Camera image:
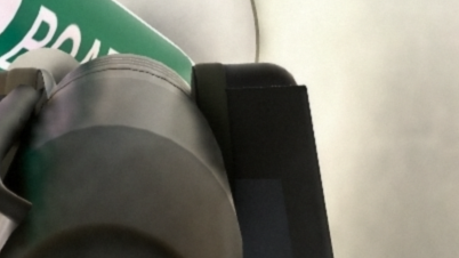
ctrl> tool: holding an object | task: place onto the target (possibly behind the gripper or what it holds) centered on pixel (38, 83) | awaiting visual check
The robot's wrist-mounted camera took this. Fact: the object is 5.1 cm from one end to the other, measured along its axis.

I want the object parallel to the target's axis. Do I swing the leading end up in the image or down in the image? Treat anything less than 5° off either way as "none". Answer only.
none
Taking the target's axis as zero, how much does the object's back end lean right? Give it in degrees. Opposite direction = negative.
1
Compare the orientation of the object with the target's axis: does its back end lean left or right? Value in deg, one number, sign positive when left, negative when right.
-1
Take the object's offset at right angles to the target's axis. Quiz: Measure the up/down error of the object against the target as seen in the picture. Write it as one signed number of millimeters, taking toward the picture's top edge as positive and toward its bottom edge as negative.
-1.2 mm
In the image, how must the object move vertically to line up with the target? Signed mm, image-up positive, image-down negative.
+1.2 mm
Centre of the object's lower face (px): (123, 137)
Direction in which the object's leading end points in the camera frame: [0.08, 0.01, 1.00]
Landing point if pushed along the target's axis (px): (130, 97)
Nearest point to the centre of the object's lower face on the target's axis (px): (7, 120)
